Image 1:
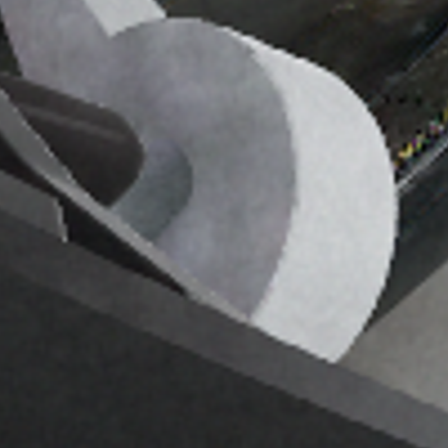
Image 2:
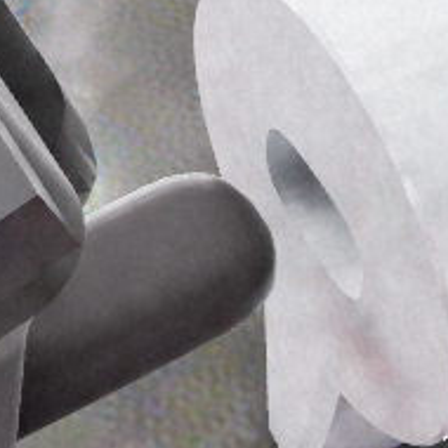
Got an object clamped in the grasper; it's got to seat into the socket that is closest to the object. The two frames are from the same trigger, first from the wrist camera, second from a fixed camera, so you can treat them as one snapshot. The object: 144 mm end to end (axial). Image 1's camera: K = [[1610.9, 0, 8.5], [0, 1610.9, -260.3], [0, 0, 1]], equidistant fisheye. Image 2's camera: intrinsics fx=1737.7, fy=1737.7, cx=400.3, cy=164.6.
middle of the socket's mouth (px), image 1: (138, 203)
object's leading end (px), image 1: (122, 179)
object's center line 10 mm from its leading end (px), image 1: (73, 163)
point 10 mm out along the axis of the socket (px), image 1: (93, 190)
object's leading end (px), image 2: (259, 220)
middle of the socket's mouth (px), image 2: (313, 212)
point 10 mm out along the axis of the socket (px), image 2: (235, 248)
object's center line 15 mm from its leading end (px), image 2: (142, 281)
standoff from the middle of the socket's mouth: 5 mm
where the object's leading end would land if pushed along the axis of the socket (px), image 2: (301, 202)
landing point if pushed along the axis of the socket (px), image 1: (146, 186)
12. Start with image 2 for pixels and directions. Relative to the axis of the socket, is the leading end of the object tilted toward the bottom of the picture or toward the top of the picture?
up
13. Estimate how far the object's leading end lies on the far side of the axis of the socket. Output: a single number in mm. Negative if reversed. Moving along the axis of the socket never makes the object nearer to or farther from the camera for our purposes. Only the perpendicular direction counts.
2
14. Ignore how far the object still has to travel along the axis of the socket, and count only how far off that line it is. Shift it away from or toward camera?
Toward
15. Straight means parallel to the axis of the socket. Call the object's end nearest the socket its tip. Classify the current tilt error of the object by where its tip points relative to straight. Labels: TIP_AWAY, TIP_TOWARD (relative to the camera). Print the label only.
TIP_TOWARD
